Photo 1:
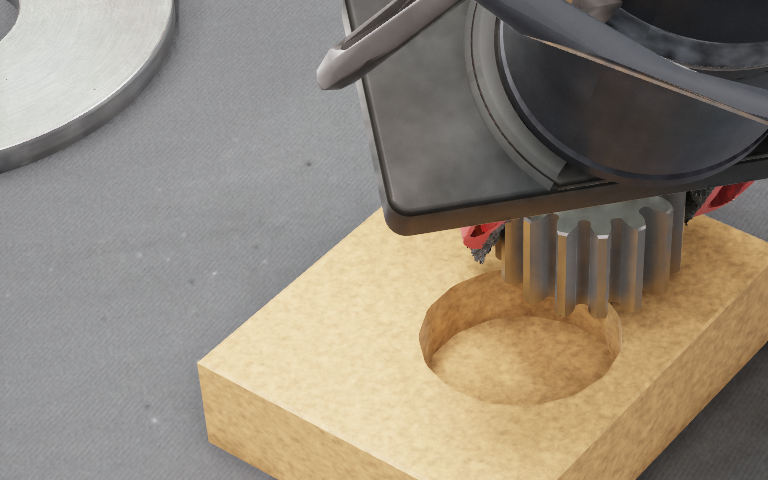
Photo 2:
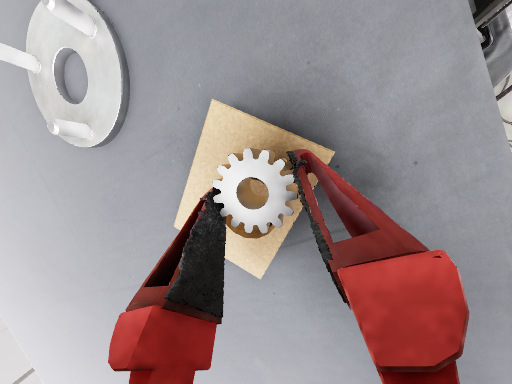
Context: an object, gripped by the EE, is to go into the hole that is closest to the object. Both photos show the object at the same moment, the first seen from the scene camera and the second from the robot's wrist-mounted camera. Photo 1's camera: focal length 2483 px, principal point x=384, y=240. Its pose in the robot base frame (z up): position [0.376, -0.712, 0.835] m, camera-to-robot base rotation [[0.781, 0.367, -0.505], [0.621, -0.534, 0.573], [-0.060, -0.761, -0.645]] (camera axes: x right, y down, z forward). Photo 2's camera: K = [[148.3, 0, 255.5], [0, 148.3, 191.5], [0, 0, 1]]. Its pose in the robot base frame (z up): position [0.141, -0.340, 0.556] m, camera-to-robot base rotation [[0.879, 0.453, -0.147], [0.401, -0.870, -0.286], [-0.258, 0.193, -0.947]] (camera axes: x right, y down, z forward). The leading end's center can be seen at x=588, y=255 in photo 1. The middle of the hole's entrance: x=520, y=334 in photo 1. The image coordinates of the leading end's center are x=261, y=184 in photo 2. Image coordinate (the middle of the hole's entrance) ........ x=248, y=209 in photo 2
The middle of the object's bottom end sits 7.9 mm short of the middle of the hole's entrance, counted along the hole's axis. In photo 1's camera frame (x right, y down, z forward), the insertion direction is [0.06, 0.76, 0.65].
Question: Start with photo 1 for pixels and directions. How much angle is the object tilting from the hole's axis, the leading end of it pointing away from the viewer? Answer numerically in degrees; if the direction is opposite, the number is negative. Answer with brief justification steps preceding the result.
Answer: If it were straight, the object would be seen about 49° from end-on
It's seen about 47° from end-on
Its tail end leans 49 - 47 = 2° toward the viewer, so its leading end points away from the viewer
So: 2
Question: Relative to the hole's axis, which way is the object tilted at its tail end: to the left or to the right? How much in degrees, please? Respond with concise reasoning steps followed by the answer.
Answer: Leading end at x=588, y=255
10 mm back along its center line: x=589, y=223
If it were straight, that would be at x=588, y=221
The difference has a component of 1.3 px to the right
At about 4.46 px/mm, that's 1.3 / 4.46 = 0.3 mm
Its tail end leans asin(0.3 / 10) = 2° that way, so its leading end points to the left
So: right, 2 degrees
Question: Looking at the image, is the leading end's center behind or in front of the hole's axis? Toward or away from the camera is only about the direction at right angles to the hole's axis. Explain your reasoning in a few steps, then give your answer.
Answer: Photo 1: leading end at x=588, y=255, hole at x=520, y=334
Photo 2: leading end at x=261, y=184, hole at x=248, y=209
Let g be the gap along the axis, d the offset away from photo 1's camera, and s the offset to the right in photo 1
s ≈ 15.7 mm
In photo 1 it looks 17.5 mm out along the axis: 0.74 g + 0.68 d - 0.01 s = 17.5
In photo 2 it looks -17.3 mm out along the axis: 0.43 g - 0.52 d - 0.74 s = -17.3
Solving: g = 7.9 mm, d = 17.4 mm
So: behind
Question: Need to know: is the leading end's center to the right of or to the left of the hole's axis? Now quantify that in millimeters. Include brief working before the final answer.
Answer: Leading end at x=588, y=255, hole at x=520, y=334
Gap along the axis ≈ 7.9 mm
Pushed straight in, it lands at x=588, y=281
Its miss has a component of 69.1 px to the right
Scale that way ≈ 4.41 px/mm
Offset = 69.1 / 4.41 = 15.7 mm
So: right, 15.7 mm
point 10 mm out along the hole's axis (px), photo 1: x=519, y=301
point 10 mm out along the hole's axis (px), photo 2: x=243, y=214
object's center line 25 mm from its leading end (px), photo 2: x=252, y=193
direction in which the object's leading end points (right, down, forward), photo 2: [0.22, -0.23, 0.95]
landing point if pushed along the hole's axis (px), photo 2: x=264, y=182
